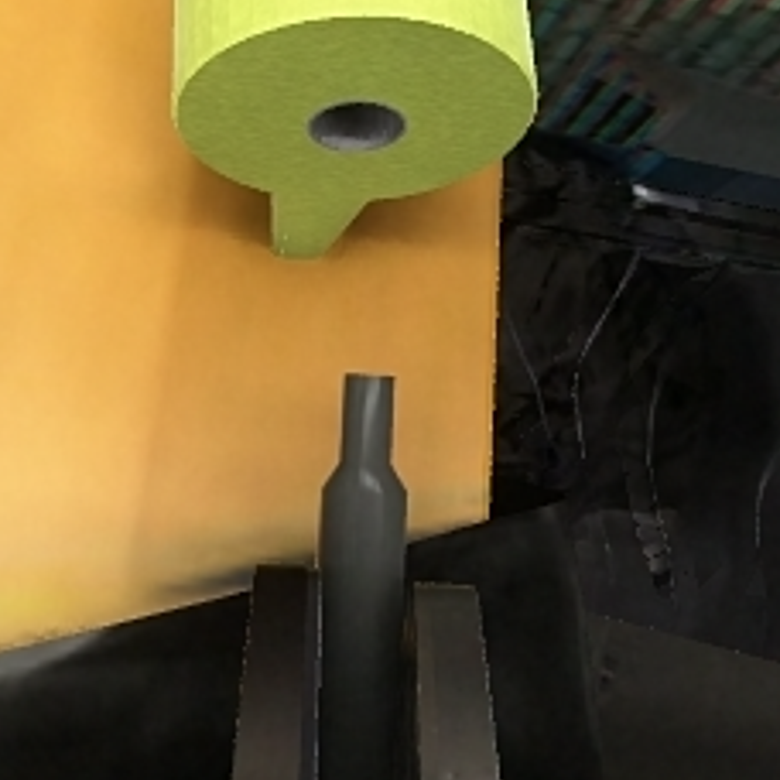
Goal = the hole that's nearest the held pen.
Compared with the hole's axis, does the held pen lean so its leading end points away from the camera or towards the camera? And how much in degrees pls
11° towards
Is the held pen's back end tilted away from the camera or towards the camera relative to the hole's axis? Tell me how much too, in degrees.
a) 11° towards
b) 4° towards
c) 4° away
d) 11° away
d
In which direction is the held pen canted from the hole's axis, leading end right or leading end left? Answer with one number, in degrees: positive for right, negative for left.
+6
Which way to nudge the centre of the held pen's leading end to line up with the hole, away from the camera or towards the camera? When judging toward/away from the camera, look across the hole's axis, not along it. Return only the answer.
towards
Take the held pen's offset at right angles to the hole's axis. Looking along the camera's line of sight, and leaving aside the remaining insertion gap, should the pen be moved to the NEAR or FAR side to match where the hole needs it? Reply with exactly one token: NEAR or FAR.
NEAR
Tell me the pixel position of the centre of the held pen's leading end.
(369, 375)
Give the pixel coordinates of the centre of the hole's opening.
(357, 127)
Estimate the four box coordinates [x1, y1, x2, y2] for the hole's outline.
[310, 102, 403, 150]
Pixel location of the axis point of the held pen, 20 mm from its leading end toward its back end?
(360, 551)
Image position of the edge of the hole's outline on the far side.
(358, 150)
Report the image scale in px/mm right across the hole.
8.1
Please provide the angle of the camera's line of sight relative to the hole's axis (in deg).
61
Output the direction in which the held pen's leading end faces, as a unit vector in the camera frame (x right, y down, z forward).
[0.05, -0.99, 0.09]
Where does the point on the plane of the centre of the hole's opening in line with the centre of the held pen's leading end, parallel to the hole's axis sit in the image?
(357, 138)
